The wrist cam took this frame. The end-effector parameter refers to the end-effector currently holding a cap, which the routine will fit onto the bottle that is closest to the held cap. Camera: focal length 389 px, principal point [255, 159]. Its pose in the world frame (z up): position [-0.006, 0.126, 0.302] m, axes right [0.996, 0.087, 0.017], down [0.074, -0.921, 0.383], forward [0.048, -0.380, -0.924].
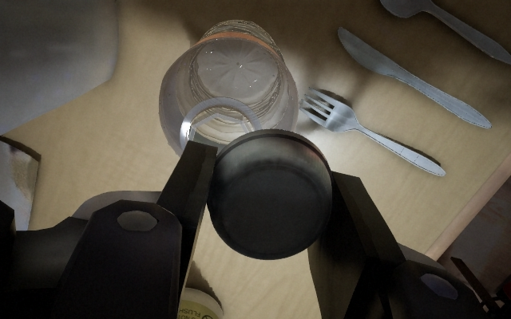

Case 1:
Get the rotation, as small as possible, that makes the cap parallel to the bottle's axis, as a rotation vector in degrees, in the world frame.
[-1, 1, 0]

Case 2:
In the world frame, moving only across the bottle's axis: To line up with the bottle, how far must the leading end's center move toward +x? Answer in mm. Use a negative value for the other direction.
-14.2

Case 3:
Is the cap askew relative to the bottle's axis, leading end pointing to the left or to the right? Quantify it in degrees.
1° right

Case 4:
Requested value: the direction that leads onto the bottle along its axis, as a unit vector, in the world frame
[0.00, 0.00, -1.00]

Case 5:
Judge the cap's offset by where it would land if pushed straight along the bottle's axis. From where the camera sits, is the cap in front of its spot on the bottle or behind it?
in front

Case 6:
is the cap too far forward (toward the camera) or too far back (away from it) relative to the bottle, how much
too far forward, 7.7 mm

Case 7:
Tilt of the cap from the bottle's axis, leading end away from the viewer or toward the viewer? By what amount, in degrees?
1° toward

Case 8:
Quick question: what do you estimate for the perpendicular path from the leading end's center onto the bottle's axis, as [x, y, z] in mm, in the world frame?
[-14.2, -8.0, 0.0]

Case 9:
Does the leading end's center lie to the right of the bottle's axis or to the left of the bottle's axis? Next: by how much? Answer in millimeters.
14.4 mm right

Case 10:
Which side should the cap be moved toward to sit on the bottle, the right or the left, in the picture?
left
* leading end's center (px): [269, 187]
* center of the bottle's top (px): [220, 146]
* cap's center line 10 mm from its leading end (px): [270, 209]
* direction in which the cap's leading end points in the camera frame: [0.00, -0.40, 0.91]

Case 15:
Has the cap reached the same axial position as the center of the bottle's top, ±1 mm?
no
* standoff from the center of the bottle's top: 46.0 mm
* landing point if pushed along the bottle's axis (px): [262, 128]
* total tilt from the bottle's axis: 2°
